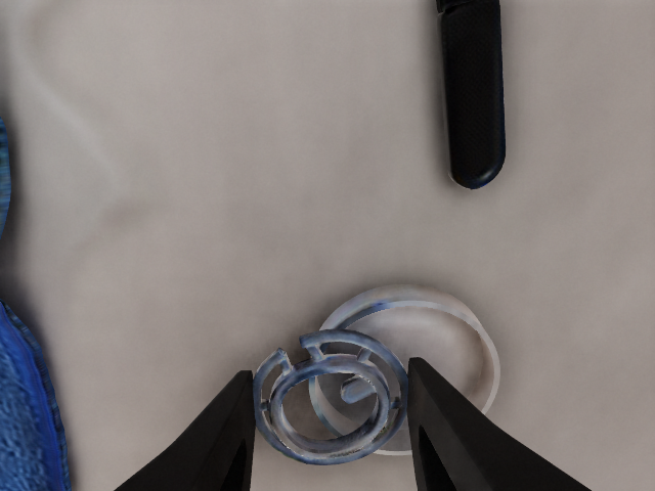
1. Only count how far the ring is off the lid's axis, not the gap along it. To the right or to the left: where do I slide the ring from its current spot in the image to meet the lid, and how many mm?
To the right, 19.1 mm
